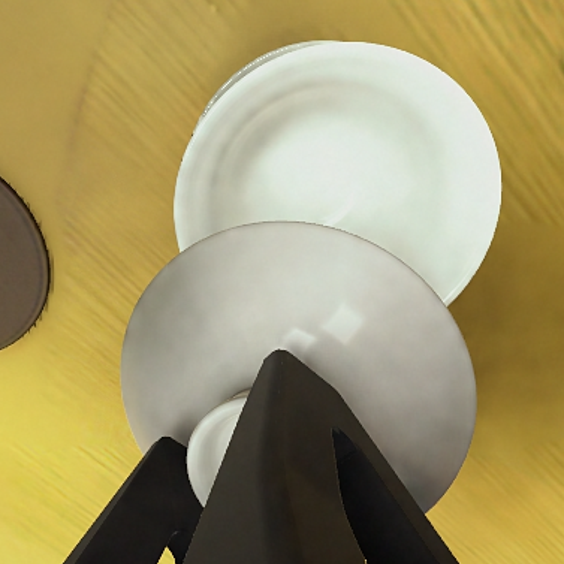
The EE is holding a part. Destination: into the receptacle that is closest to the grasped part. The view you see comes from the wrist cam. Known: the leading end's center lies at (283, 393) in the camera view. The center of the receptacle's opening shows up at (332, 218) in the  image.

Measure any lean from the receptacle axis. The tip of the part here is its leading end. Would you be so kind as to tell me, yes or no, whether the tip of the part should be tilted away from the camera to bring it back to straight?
No
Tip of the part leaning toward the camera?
No
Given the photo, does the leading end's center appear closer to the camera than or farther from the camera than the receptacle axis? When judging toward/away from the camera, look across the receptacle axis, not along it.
farther
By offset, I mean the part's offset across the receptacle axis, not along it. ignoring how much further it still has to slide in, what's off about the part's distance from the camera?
it's too far
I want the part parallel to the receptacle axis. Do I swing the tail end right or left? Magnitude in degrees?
7.3° right
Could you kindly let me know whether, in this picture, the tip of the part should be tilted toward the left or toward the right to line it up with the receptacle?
The tip should be tilted toward the left.
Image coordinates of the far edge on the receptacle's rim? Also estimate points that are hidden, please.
(362, 343)
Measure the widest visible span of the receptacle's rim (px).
311
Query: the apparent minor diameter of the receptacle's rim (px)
282
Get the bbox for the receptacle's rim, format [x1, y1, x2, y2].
[184, 57, 488, 347]
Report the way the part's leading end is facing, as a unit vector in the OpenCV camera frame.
[0.24, -0.19, 0.95]
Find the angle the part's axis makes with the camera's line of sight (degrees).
27.2
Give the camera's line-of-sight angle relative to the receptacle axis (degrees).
19.3
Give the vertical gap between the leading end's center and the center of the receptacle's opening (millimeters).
42.2
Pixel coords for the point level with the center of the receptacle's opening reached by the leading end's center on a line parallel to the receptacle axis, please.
(273, 303)
